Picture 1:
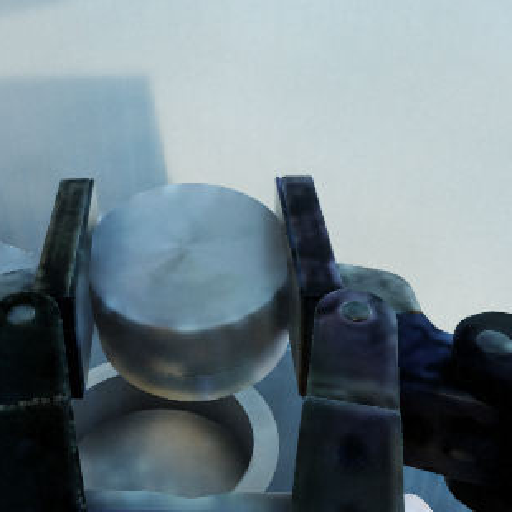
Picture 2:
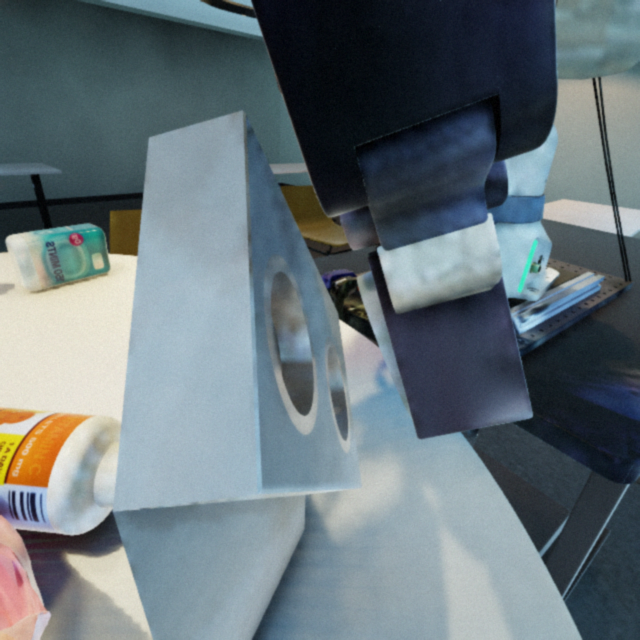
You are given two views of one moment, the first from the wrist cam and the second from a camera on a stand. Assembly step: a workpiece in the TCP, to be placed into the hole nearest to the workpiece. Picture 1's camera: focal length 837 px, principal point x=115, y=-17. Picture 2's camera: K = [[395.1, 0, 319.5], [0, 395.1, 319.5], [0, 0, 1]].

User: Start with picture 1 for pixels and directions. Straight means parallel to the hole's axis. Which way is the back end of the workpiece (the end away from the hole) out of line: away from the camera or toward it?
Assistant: Toward it
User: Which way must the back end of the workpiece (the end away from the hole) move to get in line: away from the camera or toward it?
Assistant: Away from the camera
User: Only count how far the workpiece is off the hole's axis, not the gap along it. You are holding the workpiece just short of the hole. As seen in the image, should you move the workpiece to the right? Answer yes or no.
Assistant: No
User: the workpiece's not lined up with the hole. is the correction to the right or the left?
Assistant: to the left
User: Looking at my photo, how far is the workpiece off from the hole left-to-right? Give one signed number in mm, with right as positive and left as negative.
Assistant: +11 mm
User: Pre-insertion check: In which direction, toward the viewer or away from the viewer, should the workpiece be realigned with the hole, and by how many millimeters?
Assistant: Toward the viewer, 2 mm
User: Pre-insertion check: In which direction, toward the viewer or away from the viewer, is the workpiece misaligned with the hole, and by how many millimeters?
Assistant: Away from the viewer, 2 mm
